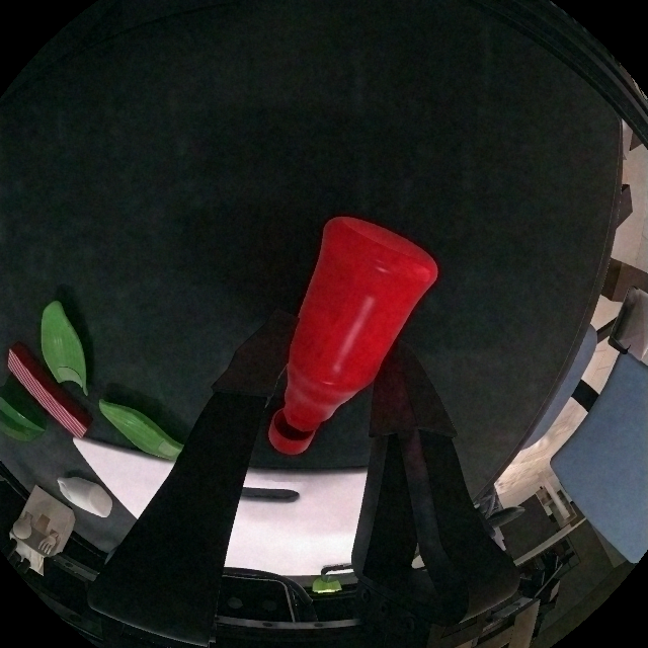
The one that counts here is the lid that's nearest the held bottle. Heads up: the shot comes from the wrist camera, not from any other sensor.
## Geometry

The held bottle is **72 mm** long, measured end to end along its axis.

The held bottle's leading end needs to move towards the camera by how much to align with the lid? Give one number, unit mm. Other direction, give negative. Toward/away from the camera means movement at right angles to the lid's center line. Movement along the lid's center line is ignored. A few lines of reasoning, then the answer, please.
Leading end at (302, 415), lid at (294, 423)
Gap along the axis ≈ 17.8 mm
Pushed straight in, it lands at (293, 438)
Its miss has a component of 14.0 px closer to the camera
Scale that way ≈ 1.81 px/mm
Offset = 14.0 / 1.81 = 7.7 mm
Answer: -7.7
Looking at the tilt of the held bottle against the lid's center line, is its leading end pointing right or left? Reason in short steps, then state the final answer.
Leading end at (302, 415)
50 mm back along its center line: (354, 308)
If it were straight, that would be at (346, 305)
The difference has a component of 8.6 px right
At about 3.64 px/mm, that's 8.6 / 3.64 = 2.4 mm
Its tail end leans asin(2.4 / 50) = 3° that way, so its leading end points left
Answer: Left
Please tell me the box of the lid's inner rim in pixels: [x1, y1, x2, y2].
[275, 408, 312, 439]
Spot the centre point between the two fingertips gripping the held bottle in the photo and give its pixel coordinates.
(340, 332)
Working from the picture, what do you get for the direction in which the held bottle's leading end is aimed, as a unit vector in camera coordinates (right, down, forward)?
[-0.33, 0.79, 0.52]
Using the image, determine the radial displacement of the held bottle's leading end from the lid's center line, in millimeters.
8.0 mm
